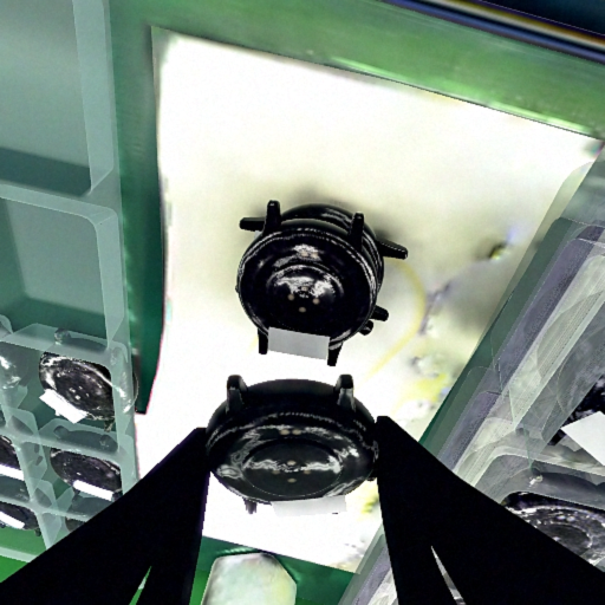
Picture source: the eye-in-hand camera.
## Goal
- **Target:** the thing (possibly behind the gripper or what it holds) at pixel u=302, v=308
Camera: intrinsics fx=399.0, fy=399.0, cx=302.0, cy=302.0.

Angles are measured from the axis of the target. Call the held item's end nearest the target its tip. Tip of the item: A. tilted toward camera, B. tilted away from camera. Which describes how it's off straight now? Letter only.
A

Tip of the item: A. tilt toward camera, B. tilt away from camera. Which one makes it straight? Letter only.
B

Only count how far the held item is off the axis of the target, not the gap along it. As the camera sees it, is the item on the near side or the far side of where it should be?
the far side

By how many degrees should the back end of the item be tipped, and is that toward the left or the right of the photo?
9°, toward the left.

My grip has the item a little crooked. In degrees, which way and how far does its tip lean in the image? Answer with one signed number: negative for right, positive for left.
9°

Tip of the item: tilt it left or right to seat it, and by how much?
Right by 9°

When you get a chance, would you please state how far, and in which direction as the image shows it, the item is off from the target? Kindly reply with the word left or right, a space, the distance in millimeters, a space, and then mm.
right 4.7 mm

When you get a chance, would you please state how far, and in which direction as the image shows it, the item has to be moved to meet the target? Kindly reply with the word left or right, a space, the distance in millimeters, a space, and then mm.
left 4.7 mm

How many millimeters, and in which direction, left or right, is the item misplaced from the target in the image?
4.7 mm, right
